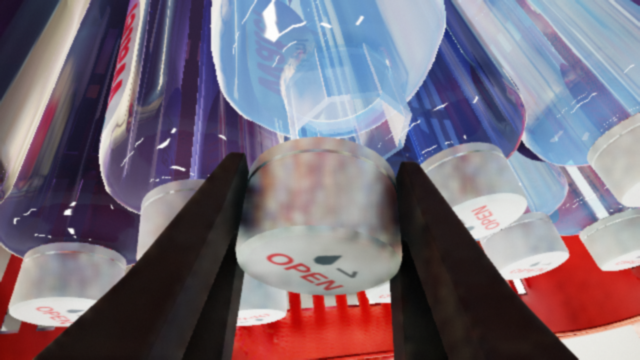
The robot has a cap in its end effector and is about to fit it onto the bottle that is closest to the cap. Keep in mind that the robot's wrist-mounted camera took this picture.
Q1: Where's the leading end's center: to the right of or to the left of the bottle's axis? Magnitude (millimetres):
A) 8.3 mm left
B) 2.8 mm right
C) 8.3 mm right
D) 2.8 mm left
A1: A
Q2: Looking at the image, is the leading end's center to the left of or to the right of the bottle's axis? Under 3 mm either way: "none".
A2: Left
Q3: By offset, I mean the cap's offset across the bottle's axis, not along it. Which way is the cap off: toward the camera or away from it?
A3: Away from the camera, 6.8 mm.
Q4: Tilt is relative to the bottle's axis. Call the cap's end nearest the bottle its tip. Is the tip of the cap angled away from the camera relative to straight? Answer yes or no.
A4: yes
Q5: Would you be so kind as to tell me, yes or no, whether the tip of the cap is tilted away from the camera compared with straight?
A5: Yes
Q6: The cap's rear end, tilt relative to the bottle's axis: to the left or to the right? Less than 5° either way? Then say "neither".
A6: Left
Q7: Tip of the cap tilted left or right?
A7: Right
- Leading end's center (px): (321, 186)
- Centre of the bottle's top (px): (350, 139)
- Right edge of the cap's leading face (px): (395, 180)
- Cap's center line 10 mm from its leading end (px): (320, 225)
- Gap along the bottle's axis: 5.5 mm
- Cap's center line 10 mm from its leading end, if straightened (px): (329, 225)
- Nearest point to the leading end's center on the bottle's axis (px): (356, 159)
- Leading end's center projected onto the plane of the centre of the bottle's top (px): (318, 166)
